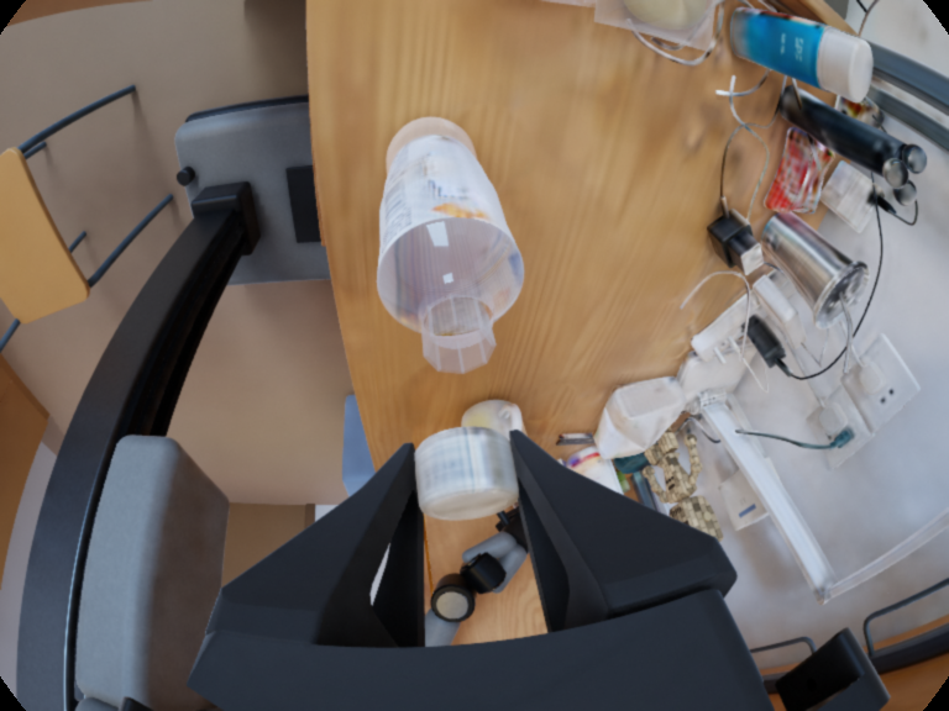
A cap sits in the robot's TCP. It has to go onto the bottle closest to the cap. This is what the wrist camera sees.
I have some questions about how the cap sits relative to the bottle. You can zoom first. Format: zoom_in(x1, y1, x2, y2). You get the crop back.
zoom_in(270, 260, 560, 550)
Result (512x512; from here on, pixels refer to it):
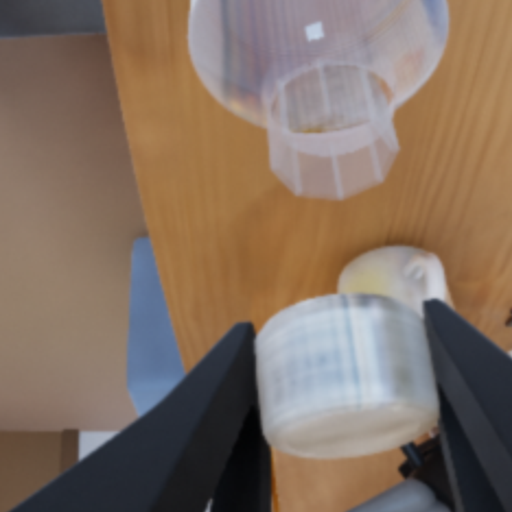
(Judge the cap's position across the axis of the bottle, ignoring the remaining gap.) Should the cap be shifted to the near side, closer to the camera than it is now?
Yes
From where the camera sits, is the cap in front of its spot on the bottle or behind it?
behind
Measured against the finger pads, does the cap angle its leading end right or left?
Left
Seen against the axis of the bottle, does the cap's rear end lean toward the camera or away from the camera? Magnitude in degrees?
Away, 1°
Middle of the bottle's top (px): (335, 160)
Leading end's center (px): (338, 330)
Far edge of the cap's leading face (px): (344, 361)
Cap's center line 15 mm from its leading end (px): (350, 410)
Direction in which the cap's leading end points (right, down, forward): [-0.14, -0.75, 0.64]
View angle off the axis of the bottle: 48°
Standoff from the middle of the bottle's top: 29.4 mm
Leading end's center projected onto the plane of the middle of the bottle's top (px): (319, 200)
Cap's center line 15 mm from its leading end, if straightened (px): (350, 409)
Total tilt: 2°
